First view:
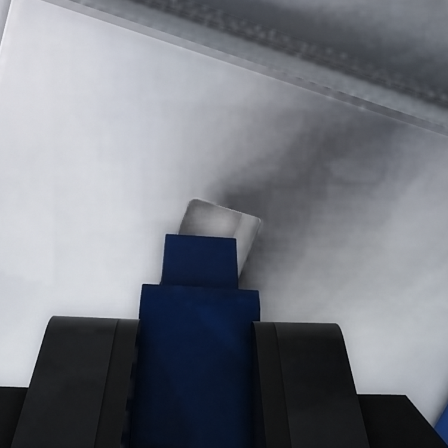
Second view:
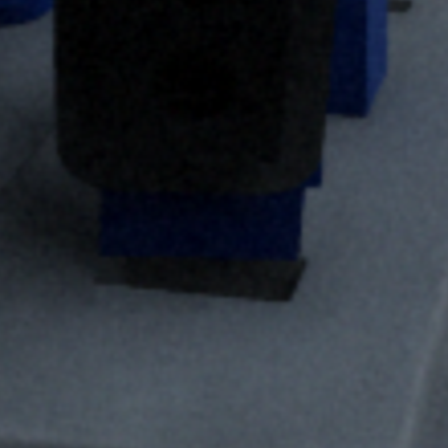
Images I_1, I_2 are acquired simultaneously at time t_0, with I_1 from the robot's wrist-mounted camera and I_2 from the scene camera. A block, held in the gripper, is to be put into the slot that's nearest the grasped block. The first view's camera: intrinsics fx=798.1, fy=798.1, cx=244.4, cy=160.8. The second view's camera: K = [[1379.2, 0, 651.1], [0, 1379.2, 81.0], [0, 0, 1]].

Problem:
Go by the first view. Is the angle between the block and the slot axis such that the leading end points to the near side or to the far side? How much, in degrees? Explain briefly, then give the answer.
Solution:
If it were straight, the block would be seen about 35° from end-on
It's seen about 40° from end-on
Its rear end leans 40 - 35 = 5° to the far side, so its leading end points to the near side
Final answer: near side, 5°
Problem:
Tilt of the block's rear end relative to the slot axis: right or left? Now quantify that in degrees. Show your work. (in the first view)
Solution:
Leading end at (194, 312)
10 mm back along its center line: (191, 385)
If it were straight, that would be at (191, 377)
The difference has a component of 0.7 px right
At about 11.3 px/mm, that's 0.7 / 11.3 = 0.1 mm
Its rear end leans asin(0.1 / 10) = 1° that way, so its leading end points left
Final answer: right, 1°
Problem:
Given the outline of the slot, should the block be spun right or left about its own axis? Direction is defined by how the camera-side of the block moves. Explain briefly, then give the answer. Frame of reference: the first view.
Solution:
Across its leading end, its midline runs from (160, 310) to (227, 314)
Matched to the slot, that would run from (161, 304) to (226, 319)
So it's rolled about 13° left
Final answer: right
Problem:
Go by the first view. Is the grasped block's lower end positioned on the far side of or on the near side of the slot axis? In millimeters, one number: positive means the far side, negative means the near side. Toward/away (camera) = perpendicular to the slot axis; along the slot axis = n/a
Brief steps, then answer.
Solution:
The first view: leading end at (194, 312), slot at (195, 288)
The second view: leading end at (203, 238), slot at (201, 269)
Let g be the gap along the axis, d the offset away from the first view's camera, and s the offset to the right in the first view
s ≈ 0.0 mm
In the first view it looks 2.4 mm out along the axis: 0.54 g + 0.84 d = 2.4
In the second view it looks 3.1 mm out along the axis: 0.81 g - 0.04 d + 0.59 s = 3.1
Solving: g = 3.8 mm, d = 0.4 mm
Final answer: 0.4
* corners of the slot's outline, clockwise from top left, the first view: (187, 199), (259, 219), (202, 367), (136, 351)
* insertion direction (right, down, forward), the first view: [-0.03, -0.41, 0.91]
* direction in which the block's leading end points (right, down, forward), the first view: [-0.04, -0.49, 0.87]
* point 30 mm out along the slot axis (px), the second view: (184, 0)
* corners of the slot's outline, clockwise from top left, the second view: (118, 239), (306, 256), (289, 301), (91, 283)
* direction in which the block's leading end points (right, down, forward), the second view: [-0.18, 0.88, 0.44]
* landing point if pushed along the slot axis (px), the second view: (205, 269)
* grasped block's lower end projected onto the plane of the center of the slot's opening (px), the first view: (194, 290)
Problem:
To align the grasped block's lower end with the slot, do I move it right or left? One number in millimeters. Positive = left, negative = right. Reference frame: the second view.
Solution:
0.3
